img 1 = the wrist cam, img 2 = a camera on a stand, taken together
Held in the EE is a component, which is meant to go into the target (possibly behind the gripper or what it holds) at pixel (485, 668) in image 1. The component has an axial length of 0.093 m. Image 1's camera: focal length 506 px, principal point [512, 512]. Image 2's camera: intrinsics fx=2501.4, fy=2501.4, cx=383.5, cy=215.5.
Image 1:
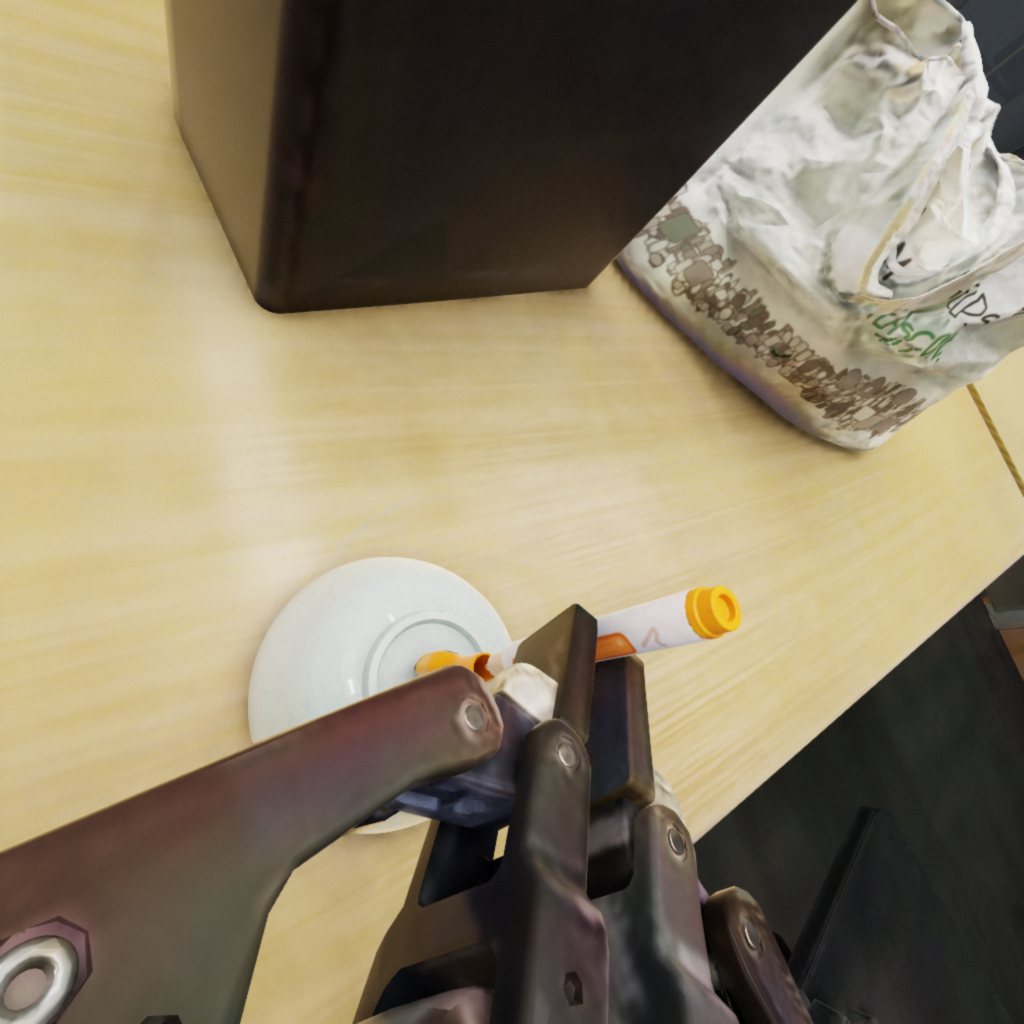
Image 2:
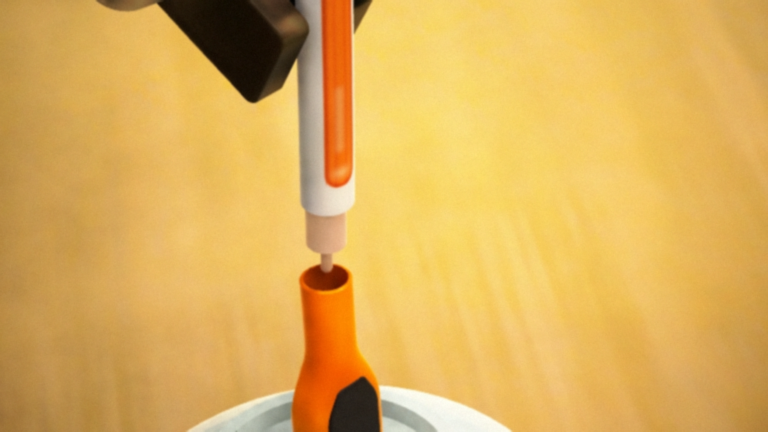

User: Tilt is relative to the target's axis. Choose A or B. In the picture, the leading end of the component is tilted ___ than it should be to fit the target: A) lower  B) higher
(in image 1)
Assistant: A
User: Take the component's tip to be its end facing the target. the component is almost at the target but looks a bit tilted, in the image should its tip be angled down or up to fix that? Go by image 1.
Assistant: its tip should be angled up.
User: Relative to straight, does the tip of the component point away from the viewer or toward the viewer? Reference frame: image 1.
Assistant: toward
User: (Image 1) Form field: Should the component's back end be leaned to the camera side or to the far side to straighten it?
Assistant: The back end should be leaned 3.1° to the camera side.
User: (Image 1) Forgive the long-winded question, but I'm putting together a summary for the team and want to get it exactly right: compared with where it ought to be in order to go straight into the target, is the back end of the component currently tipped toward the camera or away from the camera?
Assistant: Away
